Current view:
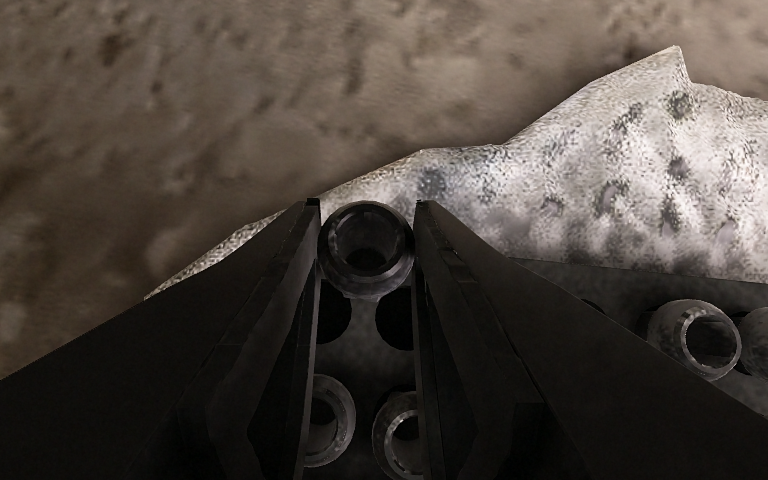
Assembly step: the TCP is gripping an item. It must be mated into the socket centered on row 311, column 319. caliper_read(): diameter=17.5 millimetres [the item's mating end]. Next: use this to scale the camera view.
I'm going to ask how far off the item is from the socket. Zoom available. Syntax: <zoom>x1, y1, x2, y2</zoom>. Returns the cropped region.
<zoom>260, 170, 520, 430</zoom>
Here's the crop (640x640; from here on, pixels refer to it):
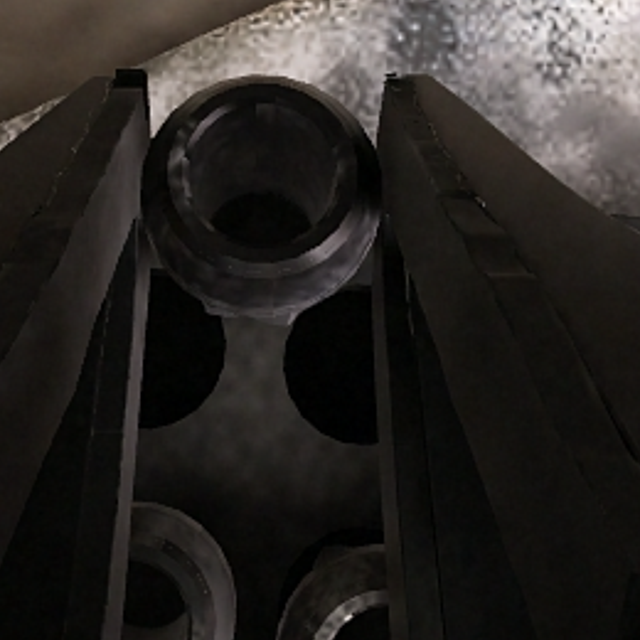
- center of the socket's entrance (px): (146,347)
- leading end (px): (258,253)
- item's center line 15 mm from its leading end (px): (260,214)
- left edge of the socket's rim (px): (65,347)
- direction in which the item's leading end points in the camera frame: [-0.05, 0.32, 0.95]
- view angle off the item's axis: 14°
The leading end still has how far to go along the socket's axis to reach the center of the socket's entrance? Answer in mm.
Hard to tell from nearly end-on: roughly 0 to 13 mm. A look from the side would help.
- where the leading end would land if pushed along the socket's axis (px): (258,261)
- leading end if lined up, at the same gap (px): (137,345)
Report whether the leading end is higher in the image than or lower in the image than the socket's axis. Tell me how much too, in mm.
10.0 mm higher
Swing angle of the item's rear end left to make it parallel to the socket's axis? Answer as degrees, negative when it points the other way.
0
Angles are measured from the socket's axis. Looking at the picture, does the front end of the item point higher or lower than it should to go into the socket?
lower
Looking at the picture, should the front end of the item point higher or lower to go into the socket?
higher
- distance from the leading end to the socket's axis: 16.4 mm
